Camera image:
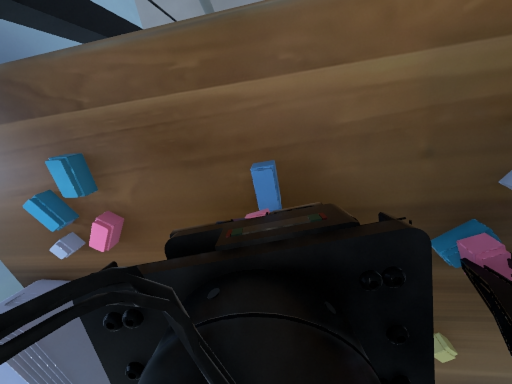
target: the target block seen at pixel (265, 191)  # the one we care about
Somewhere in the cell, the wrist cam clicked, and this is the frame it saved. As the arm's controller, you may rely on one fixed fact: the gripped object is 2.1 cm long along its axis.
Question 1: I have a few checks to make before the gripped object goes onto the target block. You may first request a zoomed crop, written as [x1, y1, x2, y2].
[200, 120, 360, 280]
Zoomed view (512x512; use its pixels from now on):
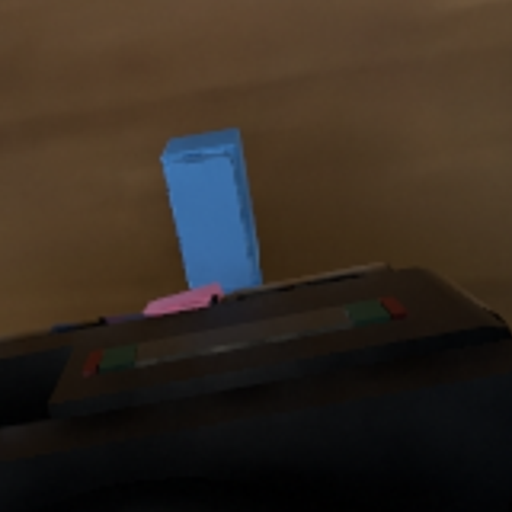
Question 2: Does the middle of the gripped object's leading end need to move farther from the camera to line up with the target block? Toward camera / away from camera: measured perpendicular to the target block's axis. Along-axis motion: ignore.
no
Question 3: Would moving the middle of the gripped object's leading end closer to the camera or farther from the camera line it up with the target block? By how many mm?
24.9 mm closer
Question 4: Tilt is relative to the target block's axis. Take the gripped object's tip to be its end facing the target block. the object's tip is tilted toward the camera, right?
no
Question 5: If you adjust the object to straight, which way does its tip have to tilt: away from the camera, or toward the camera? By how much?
Toward the camera, 22 degrees
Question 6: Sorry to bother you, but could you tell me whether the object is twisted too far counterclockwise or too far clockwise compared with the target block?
Counterclockwise
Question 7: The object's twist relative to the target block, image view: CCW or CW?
CCW
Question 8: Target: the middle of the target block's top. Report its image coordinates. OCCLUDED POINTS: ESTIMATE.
(210, 228)
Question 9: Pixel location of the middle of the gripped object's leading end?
(194, 328)
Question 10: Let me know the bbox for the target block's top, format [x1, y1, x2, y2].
[163, 155, 254, 294]
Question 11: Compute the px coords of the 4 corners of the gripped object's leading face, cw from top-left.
(147, 303), (219, 281), (242, 353), (169, 374)
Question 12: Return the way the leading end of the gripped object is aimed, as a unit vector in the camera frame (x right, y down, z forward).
[0.06, -0.05, 1.00]
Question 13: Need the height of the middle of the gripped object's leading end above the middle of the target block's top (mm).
9.5
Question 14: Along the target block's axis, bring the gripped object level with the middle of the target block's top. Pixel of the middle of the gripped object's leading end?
(197, 309)
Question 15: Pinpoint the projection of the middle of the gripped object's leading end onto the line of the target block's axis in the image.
(207, 244)
